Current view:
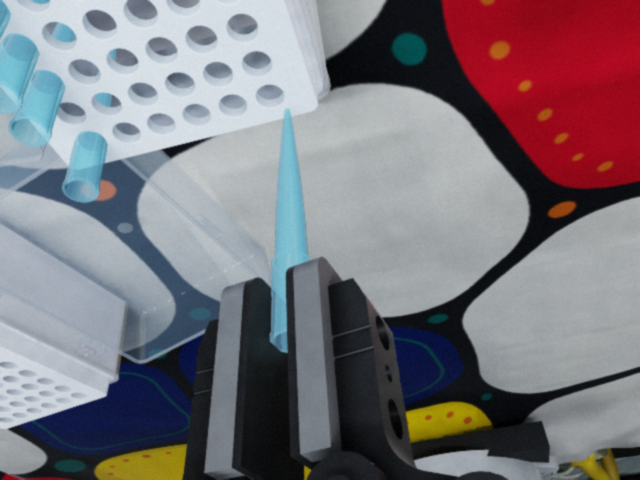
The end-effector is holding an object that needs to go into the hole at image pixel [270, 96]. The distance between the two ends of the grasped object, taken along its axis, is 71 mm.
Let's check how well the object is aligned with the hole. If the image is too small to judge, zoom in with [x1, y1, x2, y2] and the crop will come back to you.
[210, 40, 350, 180]
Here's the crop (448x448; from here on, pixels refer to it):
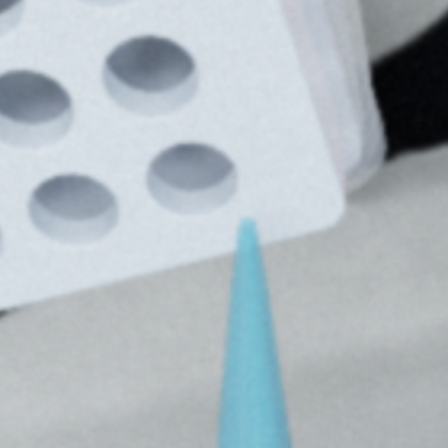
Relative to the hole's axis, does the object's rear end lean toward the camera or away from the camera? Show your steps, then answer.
If it were straight, the object would be seen about 39° from end-on
It's seen about 37° from end-on
Its rear end leans 39 - 37 = 2° toward the camera, so its leading end points away from the camera
Answer: Toward
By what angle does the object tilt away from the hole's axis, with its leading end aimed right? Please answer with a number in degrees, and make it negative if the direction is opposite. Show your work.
Leading end at (247, 224)
20 mm back along its center line: (251, 385)
If it were straight, that would be at (255, 390)
The difference has a component of 3.5 px left
At about 12.93 px/mm, that's 3.5 / 12.93 = 0.3 mm
Its rear end leans asin(0.3 / 20) = 1° that way, so its leading end points right
Answer: 1
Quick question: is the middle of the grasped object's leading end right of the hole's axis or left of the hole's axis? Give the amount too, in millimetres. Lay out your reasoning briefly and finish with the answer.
Leading end at (247, 224), hole at (192, 182)
Gap along the axis ≈ 3.3 mm
Pushed straight in, it lands at (246, 200)
Its miss has a component of 53.1 px right
Scale that way ≈ 11.8 px/mm
Offset = 53.1 / 11.8 = 4.5 mm
Answer: 4.5 mm right
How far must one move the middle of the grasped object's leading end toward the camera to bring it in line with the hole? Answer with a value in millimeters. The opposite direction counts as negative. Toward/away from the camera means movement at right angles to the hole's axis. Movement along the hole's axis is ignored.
2.0
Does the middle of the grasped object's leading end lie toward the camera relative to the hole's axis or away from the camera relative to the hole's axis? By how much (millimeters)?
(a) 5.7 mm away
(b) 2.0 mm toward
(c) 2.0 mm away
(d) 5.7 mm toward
c
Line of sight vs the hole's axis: 38 degrees
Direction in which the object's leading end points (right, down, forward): [-0.05, -0.77, 0.64]
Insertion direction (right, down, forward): [-0.07, -0.78, 0.62]
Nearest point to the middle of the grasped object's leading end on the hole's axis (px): (192, 207)
